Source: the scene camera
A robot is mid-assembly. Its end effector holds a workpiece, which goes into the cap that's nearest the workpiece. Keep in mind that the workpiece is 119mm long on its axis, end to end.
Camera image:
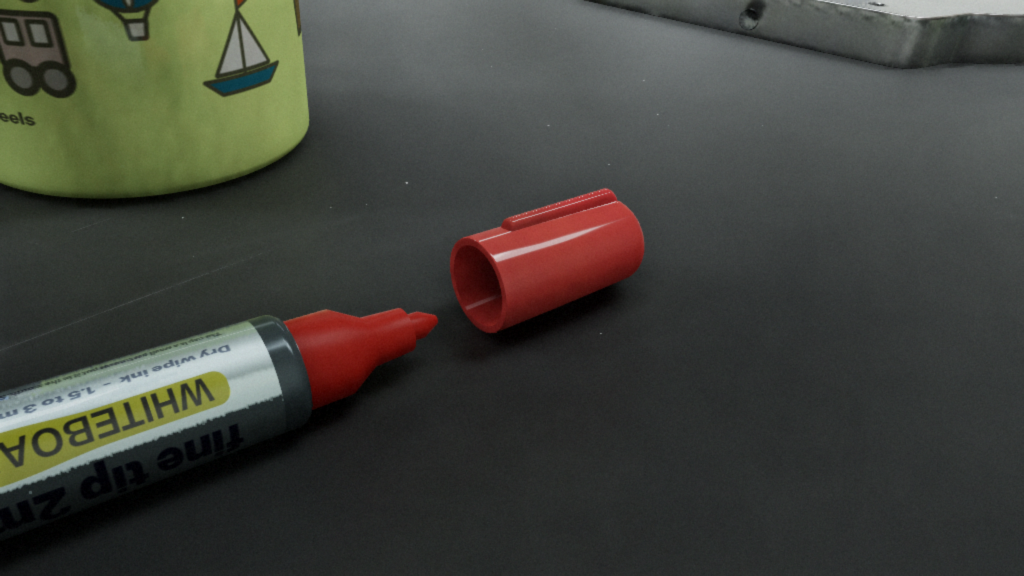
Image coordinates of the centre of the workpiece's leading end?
(436, 318)
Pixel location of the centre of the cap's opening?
(476, 286)
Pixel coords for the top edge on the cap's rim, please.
(462, 246)
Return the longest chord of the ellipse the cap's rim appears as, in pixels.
84 px
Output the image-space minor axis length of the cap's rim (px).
41 px
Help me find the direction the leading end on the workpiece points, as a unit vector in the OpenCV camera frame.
[0.80, -0.27, 0.53]
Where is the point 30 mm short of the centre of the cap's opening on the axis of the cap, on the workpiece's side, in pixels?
(320, 341)
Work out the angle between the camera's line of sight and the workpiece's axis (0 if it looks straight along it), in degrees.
64 deg
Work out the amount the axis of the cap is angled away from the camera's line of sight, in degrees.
61 deg
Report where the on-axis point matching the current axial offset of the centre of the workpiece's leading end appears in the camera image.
(430, 302)
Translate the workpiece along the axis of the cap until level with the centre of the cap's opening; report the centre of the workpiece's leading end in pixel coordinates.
(483, 301)
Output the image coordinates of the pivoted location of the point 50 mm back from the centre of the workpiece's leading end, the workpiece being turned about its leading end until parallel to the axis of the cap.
(125, 433)
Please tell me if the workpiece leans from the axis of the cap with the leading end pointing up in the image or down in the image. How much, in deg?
down, 1 deg
